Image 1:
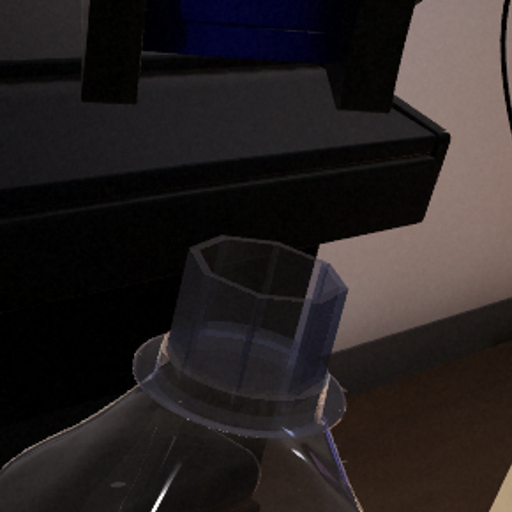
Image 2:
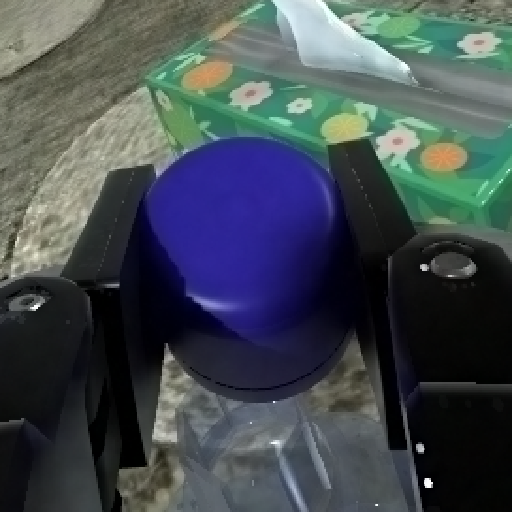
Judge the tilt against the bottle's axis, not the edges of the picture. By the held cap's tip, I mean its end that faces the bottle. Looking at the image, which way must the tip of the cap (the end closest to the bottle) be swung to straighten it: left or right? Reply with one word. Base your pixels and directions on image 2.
right
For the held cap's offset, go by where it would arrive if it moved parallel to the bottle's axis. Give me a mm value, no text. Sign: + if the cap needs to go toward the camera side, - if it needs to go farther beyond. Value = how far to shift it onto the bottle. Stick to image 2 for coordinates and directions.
-7
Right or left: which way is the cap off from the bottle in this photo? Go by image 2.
It's off to the right.
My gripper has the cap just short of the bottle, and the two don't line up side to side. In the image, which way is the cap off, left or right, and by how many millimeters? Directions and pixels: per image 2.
Right, 10 mm
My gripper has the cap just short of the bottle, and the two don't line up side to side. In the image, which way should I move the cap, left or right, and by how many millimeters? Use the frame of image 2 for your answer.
Left, 10 mm
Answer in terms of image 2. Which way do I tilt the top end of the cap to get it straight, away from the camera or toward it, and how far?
Away from the camera, 16 degrees
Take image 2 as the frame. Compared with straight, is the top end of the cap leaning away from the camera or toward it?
Toward
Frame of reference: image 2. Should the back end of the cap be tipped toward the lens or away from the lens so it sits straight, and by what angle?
Away from the lens, 16°
